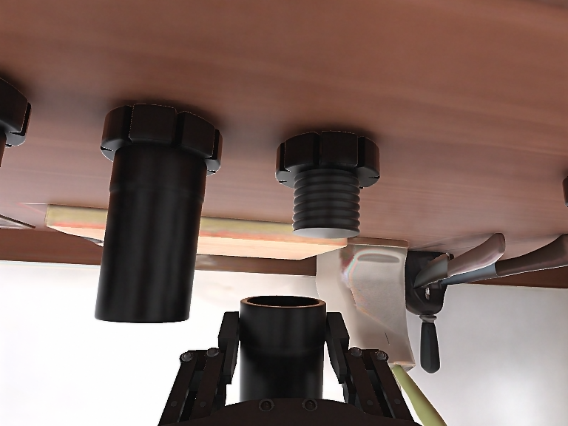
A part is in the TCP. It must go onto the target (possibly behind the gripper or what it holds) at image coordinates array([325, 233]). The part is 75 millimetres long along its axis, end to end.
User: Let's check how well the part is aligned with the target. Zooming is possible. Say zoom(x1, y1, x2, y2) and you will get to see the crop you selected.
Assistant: zoom(120, 126, 420, 426)
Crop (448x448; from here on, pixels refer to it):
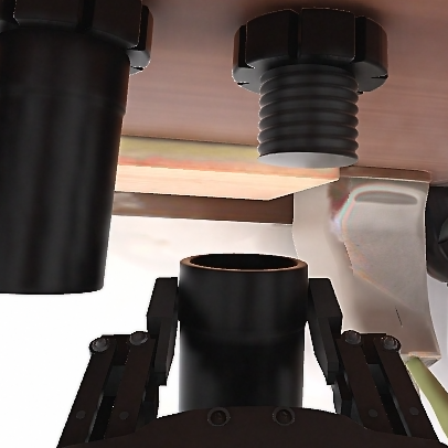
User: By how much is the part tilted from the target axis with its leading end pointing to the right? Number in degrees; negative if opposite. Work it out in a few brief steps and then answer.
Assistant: Leading end at (243,261)
30 mm back along its center line: (241,353)
If it were straight, that would be at (239,355)
The difference has a component of 1.1 px to the right
At about 3.03 px/mm, that's 1.1 / 3.03 = 0.4 mm
Its rear end leans asin(0.4 / 30) = 1° that way, so its leading end points to the left
Answer: -1
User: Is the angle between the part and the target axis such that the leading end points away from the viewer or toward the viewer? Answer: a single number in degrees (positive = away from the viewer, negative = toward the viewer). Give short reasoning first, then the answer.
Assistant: If it were straight, the part would be seen about 92° from end-on
It's seen about 98° from end-on
Its rear end leans 98 - 92 = 6° away from the viewer, so its leading end points toward the viewer
Answer: -6
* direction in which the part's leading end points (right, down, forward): [0.02, -0.99, 0.10]
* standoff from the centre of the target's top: 35.0 mm
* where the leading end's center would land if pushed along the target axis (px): (248,158)
